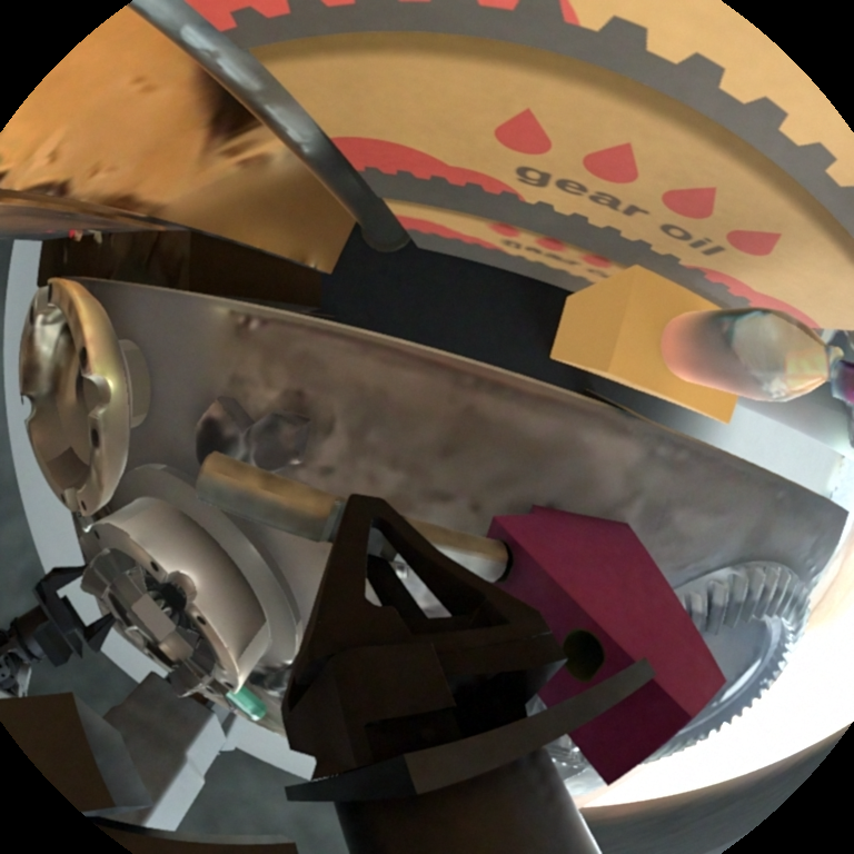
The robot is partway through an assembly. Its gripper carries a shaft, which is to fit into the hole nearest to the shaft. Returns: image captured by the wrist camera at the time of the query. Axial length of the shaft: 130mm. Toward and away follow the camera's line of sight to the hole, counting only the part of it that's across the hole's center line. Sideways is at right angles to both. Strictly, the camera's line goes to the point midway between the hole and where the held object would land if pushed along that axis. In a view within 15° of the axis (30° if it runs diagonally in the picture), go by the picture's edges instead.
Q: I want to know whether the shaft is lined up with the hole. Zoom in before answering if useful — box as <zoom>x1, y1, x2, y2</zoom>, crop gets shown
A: <zoom>320, 470, 540, 690</zoom>
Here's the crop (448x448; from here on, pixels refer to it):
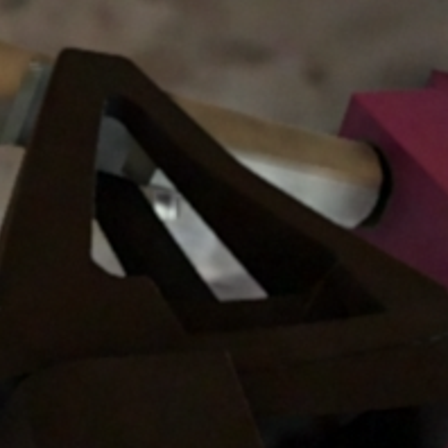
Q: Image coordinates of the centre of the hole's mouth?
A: (365, 184)
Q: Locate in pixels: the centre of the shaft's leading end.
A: (358, 186)
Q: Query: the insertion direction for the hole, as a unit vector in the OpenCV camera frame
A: [0.91, 0.10, 0.40]
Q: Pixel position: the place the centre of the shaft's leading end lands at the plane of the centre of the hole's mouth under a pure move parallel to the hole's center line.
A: (370, 185)
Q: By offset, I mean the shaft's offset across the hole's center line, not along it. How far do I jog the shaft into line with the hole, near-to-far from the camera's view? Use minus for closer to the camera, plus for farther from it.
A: +2.1 mm
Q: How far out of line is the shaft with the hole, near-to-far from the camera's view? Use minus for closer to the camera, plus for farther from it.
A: -2.1 mm
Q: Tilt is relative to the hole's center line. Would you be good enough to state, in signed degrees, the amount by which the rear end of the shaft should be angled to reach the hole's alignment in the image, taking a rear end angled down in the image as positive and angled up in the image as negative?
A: +15°
